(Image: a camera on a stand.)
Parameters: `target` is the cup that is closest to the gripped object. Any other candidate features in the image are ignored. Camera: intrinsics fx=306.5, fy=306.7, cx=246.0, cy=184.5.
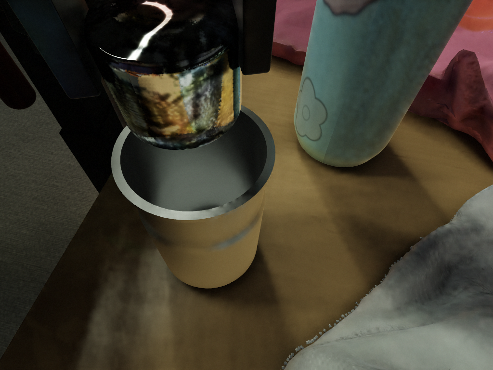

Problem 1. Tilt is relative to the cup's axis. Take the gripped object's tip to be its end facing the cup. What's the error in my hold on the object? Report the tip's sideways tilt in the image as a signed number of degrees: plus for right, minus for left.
2.4°

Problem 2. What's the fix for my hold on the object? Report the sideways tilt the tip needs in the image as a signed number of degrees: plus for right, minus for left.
-2.4°
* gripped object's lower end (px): [183, 103]
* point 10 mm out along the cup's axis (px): [191, 129]
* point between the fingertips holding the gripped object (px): [172, 62]
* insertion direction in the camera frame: [-0.02, 0.57, 0.82]
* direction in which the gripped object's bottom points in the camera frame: [-0.01, 0.48, 0.88]

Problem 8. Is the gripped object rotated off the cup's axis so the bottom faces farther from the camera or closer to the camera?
farther
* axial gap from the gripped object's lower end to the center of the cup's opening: 17 mm

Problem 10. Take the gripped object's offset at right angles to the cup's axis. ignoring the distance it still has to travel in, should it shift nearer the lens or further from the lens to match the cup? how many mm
nearer the lens, 5 mm

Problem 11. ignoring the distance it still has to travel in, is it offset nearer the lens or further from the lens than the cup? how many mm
further from the lens, 5 mm
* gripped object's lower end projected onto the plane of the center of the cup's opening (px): [189, 139]
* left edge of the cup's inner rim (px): [120, 161]
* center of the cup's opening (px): [195, 149]
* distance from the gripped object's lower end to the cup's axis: 5 mm
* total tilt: 6.4°
